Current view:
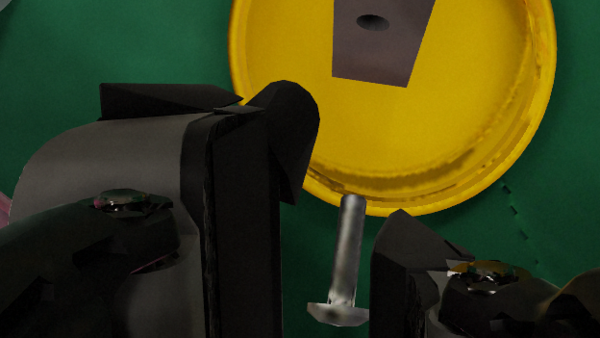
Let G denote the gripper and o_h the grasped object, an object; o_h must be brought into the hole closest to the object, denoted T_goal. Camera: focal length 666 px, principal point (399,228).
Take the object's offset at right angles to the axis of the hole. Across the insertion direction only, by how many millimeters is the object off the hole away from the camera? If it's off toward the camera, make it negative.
+1.6 mm
